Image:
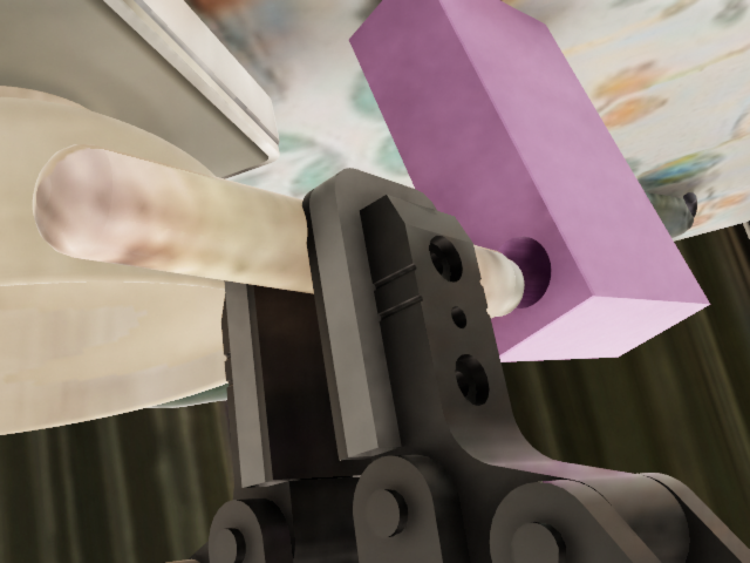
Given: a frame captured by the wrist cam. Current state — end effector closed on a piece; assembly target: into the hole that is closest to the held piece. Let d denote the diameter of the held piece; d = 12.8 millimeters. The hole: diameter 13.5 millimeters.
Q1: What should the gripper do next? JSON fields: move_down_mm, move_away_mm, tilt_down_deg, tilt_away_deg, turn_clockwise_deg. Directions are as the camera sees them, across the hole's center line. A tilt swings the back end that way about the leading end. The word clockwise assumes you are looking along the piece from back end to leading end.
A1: {"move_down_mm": -3.2, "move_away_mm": -2.1, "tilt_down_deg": 4, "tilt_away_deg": 0, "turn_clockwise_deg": 0}
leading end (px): (502, 287)
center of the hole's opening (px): (519, 272)
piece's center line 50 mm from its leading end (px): (300, 245)
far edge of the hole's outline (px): (490, 270)
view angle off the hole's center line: 34.2 degrees
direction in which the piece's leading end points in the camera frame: [0.69, 0.12, 0.72]
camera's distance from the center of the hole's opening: 14.8 cm
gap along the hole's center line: 2.2 mm
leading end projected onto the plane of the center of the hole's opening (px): (509, 288)
